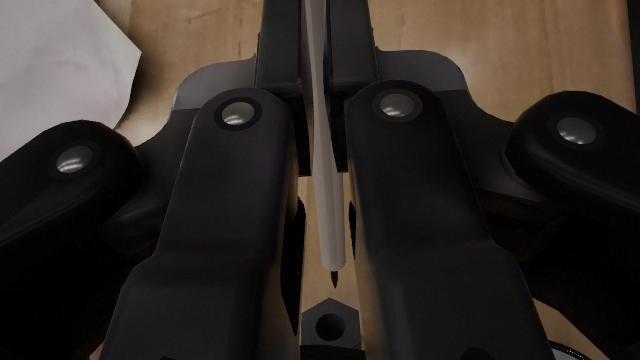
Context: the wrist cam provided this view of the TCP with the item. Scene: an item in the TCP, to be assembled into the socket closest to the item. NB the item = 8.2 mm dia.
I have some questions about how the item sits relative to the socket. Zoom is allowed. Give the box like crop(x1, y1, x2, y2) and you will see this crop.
crop(260, 190, 430, 360)
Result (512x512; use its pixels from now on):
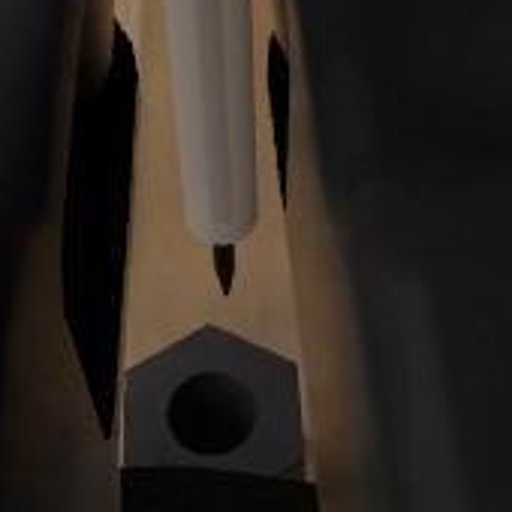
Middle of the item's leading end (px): (226, 293)
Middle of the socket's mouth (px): (211, 412)
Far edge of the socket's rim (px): (207, 371)
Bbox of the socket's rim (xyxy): [166, 371, 256, 456]
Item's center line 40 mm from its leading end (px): (212, 70)
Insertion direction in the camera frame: [0.08, 0.73, 0.68]
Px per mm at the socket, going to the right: 7.2
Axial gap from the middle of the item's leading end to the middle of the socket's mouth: 33 mm
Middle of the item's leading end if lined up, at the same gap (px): (194, 281)
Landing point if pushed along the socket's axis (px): (239, 424)

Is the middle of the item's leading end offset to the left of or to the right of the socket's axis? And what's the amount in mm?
Right, 4 mm

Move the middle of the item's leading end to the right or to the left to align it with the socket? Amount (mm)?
Left, 4 mm

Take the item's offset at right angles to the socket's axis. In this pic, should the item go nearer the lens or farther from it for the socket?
Farther

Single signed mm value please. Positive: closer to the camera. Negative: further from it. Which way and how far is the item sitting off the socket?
2

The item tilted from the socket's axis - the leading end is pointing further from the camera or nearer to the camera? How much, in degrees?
0.0 degrees
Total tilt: 1.1 degrees
